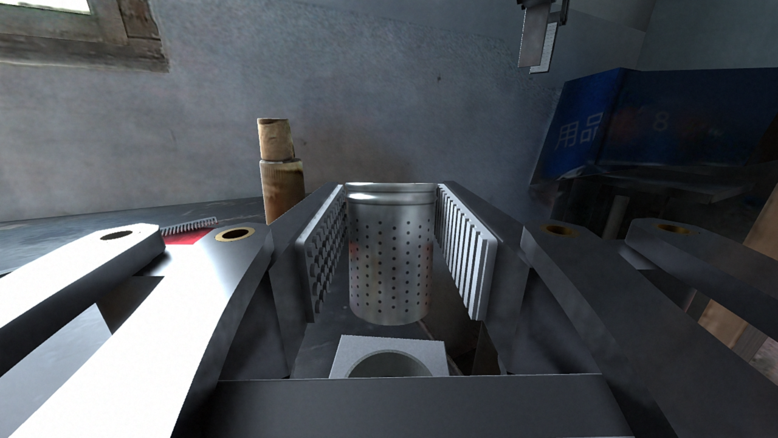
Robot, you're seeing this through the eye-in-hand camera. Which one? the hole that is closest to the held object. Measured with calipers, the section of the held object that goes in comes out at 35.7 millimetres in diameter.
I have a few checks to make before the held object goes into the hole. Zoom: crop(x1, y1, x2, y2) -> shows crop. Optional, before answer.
crop(170, 38, 570, 438)
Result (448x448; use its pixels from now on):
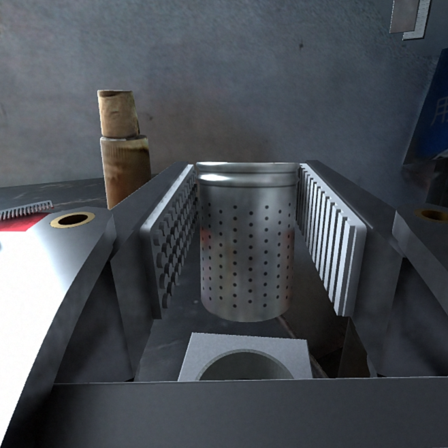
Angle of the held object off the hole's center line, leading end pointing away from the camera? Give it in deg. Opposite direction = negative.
-14
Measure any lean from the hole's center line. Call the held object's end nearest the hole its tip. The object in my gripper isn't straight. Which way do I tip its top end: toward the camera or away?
Toward the camera.
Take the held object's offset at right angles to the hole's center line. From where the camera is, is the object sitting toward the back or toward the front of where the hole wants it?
back
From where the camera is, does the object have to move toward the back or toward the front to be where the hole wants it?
front
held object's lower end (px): (246, 299)
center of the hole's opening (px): (245, 396)
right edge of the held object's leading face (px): (291, 300)
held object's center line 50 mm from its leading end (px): (248, 172)
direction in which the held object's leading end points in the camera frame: [-0.01, 0.99, 0.14]
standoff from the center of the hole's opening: 37.0 mm
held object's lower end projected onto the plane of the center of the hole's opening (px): (245, 366)
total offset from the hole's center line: 13.2 mm
